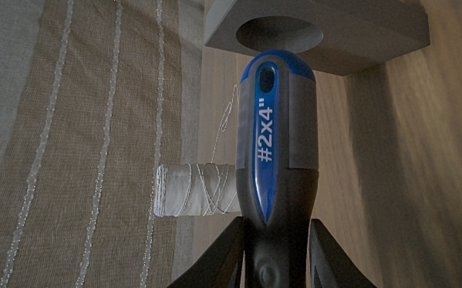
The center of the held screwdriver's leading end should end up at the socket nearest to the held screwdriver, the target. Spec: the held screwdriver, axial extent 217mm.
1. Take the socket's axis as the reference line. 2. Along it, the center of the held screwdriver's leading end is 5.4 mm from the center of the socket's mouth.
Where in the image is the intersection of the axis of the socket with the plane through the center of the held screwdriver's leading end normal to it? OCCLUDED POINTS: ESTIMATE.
[278, 49]

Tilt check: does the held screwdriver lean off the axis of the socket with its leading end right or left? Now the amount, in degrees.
1 degree left

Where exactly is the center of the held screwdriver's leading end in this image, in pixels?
[278, 55]

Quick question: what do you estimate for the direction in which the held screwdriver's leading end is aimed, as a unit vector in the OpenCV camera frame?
[0.01, -0.95, 0.31]

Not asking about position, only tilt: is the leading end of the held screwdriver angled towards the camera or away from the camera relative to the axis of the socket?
Away

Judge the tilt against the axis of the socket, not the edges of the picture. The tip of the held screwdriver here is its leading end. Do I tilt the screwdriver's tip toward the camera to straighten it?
Yes.

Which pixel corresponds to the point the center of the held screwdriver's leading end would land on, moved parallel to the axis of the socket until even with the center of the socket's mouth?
[278, 44]

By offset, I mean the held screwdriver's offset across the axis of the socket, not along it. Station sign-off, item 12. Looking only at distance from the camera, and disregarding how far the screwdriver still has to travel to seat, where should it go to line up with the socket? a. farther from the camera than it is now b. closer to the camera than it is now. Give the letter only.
b

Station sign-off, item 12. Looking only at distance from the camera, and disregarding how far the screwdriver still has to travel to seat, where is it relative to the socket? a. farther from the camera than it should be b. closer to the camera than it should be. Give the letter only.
a

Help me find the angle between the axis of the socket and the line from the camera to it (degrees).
65

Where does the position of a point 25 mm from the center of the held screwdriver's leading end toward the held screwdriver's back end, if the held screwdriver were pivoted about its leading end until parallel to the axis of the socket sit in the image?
[276, 107]

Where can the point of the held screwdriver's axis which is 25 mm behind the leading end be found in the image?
[277, 106]

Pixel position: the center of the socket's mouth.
[279, 38]

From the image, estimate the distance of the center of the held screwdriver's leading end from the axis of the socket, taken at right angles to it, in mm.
6.7
